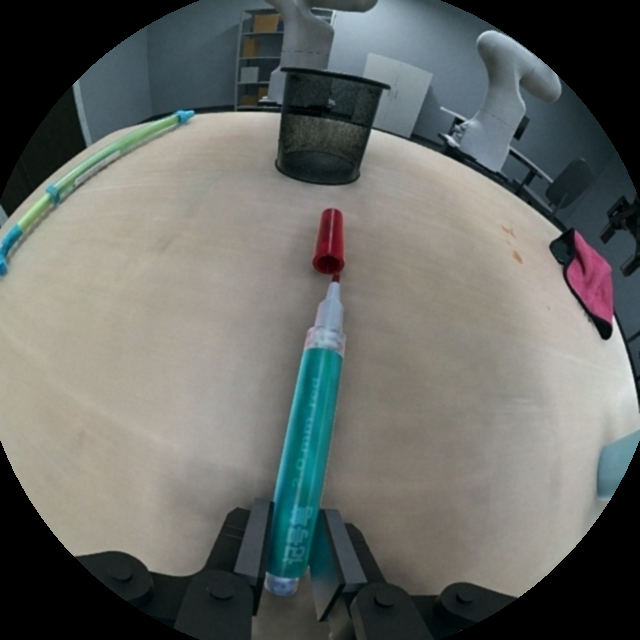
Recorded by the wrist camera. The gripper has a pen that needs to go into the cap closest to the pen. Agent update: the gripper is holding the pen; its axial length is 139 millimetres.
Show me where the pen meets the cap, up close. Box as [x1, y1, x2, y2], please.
[280, 240, 380, 340]
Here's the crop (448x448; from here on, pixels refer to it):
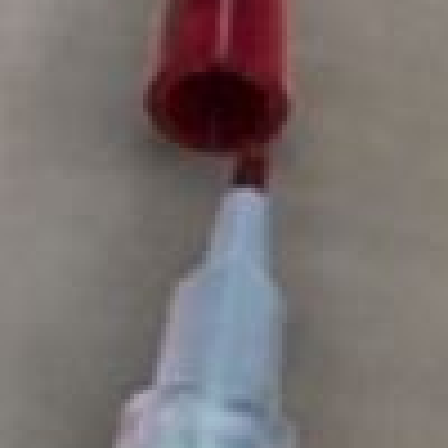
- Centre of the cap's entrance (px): x=216, y=108
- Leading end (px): x=254, y=155
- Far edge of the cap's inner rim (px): x=215, y=144
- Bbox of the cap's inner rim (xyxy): [162, 70, 271, 144]
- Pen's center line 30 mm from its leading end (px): x=215, y=388
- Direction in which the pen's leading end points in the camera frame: [0.16, -0.84, 0.52]
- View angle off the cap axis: 46°
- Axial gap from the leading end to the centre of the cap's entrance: 6.8 mm
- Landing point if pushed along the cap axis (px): x=256, y=111
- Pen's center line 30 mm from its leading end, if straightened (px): x=241, y=395
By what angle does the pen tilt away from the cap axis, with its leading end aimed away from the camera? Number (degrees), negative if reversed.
+1
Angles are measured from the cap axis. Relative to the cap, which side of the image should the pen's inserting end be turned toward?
Left
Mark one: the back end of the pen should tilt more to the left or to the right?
right
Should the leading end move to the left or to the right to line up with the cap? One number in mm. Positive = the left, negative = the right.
+4.5
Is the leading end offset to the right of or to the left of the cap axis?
Right
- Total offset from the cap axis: 4.5 mm
